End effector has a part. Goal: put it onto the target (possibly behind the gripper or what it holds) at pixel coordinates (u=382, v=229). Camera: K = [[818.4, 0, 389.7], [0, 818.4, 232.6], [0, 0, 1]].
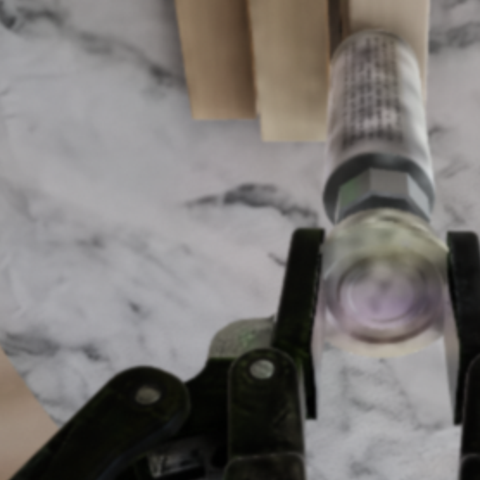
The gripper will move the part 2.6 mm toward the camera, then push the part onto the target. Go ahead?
No. That move goes the wrong way. Swing the part's back end 3.8 deg away from the camera, pivoting on its leading end. Shift the part 2.6 mm away from the camera. Then slide it straight on.
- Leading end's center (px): (382, 261)
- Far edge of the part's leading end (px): (384, 310)
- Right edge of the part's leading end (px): (446, 259)
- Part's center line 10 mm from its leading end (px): (382, 288)
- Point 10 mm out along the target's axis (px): (383, 255)
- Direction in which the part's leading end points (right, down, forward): [-0.01, -0.56, 0.83]
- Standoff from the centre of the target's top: 15.1 mm
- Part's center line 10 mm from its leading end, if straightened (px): (384, 290)
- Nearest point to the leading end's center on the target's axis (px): (383, 269)
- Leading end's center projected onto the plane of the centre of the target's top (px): (381, 221)
